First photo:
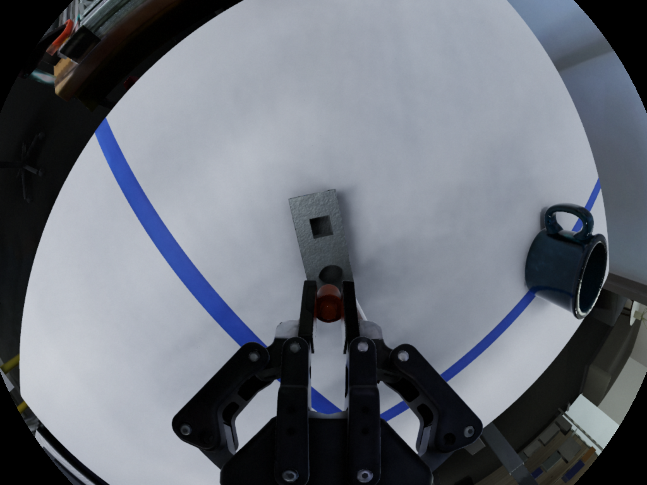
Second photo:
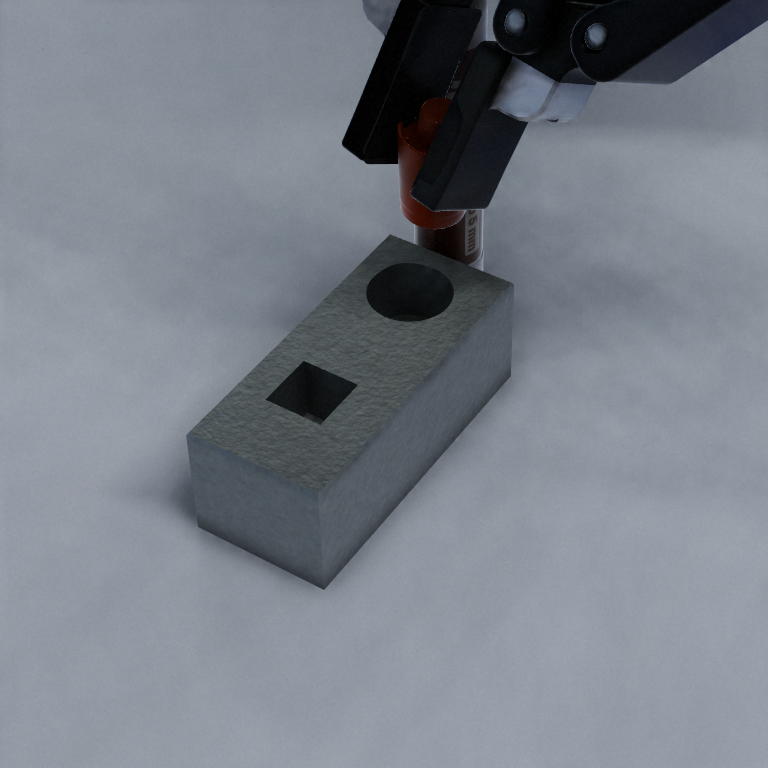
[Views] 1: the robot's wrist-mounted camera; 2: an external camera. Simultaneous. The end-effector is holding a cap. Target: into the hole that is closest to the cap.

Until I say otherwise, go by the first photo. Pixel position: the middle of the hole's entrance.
[332, 278]
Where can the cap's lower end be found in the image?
[328, 294]
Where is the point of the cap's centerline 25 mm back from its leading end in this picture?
[328, 310]
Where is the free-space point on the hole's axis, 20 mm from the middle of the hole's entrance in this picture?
[335, 287]
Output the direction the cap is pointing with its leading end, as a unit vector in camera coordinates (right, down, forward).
[0.02, -0.16, 0.99]
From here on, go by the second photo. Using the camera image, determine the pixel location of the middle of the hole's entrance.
[409, 291]
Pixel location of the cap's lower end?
[433, 206]
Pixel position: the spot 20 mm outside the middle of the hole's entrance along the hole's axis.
[408, 225]
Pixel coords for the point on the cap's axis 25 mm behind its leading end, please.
[440, 121]
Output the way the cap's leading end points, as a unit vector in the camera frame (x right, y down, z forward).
[-0.04, 0.67, 0.74]
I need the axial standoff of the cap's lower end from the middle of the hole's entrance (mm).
27 mm
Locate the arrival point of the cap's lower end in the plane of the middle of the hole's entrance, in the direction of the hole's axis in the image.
[433, 296]
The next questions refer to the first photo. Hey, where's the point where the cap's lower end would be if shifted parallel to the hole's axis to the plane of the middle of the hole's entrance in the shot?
[325, 281]
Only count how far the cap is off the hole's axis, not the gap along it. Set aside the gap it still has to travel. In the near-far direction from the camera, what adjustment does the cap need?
Move it nearer the camera.
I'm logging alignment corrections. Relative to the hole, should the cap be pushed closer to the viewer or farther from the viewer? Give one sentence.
It should be pushed closer to the viewer.
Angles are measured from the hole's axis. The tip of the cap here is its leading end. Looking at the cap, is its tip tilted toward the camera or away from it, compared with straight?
away
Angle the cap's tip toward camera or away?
toward
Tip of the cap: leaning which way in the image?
Right
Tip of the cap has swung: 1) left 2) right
2
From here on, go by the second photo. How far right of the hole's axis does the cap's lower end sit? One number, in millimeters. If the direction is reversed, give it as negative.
6
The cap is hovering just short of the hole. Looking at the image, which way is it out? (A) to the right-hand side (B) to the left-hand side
A
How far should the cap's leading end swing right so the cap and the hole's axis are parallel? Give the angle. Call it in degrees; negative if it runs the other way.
3.6
